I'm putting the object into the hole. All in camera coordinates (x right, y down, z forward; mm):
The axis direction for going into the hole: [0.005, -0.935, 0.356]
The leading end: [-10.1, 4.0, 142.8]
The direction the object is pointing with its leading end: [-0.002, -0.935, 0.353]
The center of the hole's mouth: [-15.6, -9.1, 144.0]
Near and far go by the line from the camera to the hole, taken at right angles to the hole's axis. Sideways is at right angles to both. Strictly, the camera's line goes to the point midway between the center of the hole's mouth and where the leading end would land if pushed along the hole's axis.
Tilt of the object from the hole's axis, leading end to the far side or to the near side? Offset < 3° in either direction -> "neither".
neither

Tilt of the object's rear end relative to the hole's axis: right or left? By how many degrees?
0°

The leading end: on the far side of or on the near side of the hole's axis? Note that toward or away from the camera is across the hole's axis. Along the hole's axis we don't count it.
Far side

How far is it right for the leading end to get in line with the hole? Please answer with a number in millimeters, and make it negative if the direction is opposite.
-5.9
